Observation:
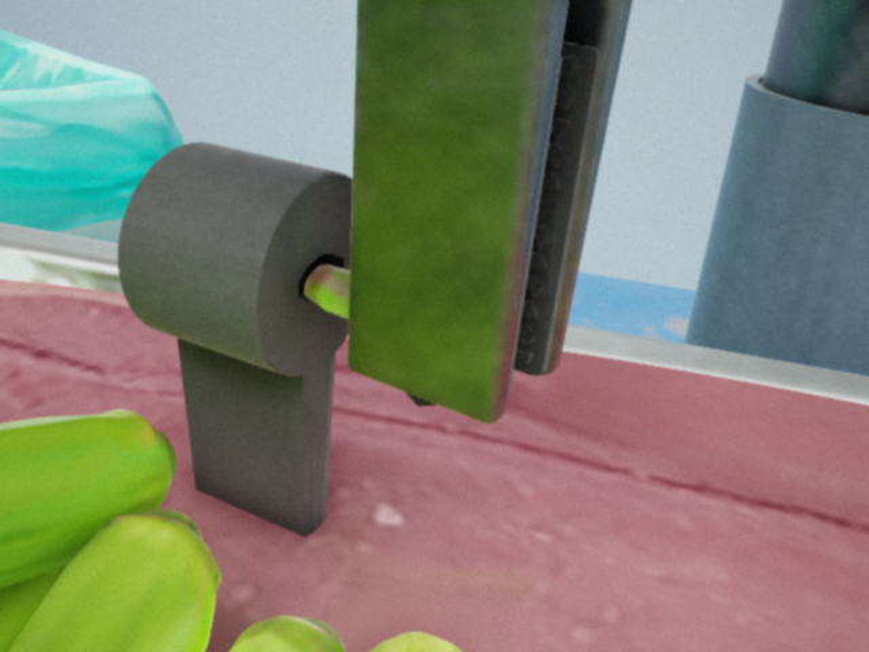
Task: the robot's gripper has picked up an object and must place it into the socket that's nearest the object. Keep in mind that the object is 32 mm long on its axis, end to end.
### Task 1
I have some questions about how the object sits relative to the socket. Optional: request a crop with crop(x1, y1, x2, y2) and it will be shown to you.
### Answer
crop(250, 190, 390, 330)
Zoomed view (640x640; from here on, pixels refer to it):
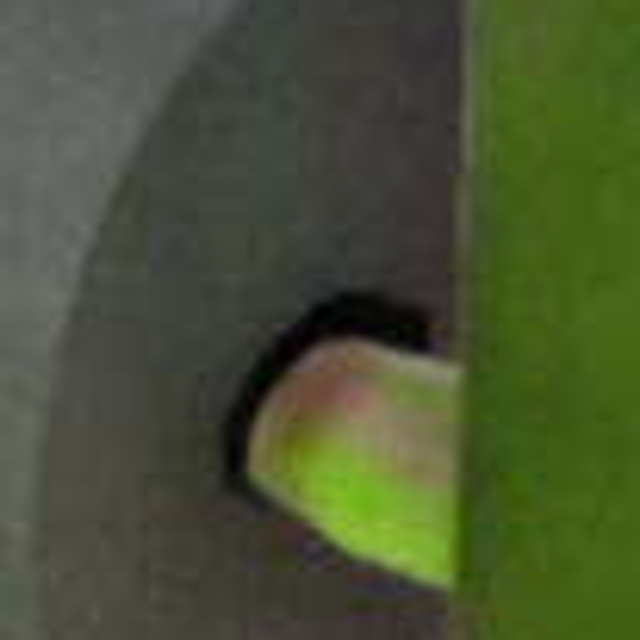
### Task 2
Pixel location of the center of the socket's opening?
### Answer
x=329, y=396
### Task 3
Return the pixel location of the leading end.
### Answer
x=310, y=416
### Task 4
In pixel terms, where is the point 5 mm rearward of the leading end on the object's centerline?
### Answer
x=422, y=463
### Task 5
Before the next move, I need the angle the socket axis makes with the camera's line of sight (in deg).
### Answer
59°
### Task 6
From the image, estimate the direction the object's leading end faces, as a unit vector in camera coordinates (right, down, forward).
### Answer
[-0.87, -0.36, 0.34]
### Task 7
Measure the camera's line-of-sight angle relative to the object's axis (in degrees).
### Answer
61°
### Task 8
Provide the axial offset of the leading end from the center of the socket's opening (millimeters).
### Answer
1 mm
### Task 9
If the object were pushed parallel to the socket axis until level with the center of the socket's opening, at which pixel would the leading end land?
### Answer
x=285, y=409
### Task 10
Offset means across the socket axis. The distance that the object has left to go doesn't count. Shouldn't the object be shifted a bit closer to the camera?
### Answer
No
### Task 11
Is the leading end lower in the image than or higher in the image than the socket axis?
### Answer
lower
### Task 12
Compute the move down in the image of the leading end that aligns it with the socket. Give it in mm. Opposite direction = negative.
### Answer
-1
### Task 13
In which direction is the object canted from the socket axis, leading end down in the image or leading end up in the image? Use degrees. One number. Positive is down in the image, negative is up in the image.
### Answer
-6
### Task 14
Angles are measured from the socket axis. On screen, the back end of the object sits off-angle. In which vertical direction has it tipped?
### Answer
Down
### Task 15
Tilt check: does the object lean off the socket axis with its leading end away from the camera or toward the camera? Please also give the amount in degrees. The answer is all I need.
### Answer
toward, 2°
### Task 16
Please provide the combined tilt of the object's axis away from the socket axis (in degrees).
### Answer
6°
